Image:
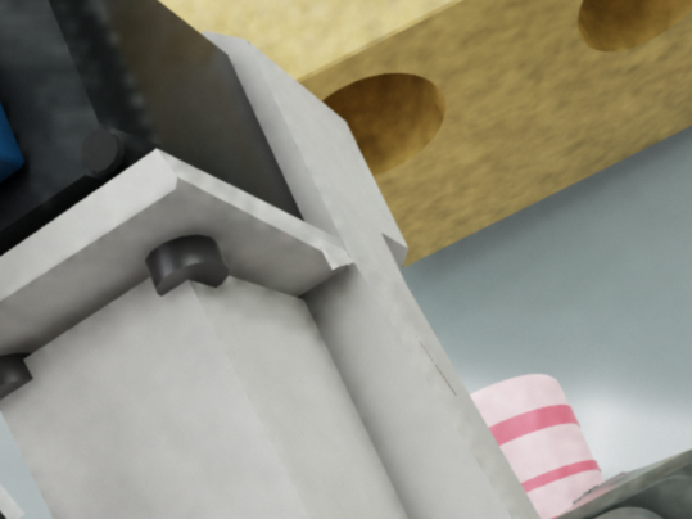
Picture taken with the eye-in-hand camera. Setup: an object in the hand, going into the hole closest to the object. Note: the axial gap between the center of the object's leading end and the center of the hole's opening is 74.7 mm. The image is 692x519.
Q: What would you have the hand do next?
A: It's lined up and straight, so slide it straight in.
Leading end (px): (490, 403)
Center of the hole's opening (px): (373, 130)
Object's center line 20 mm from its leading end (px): (525, 485)
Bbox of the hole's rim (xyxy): [296, 72, 444, 179]
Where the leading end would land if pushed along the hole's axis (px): (368, 136)
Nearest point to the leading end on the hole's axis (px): (496, 398)
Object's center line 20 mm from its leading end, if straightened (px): (527, 484)
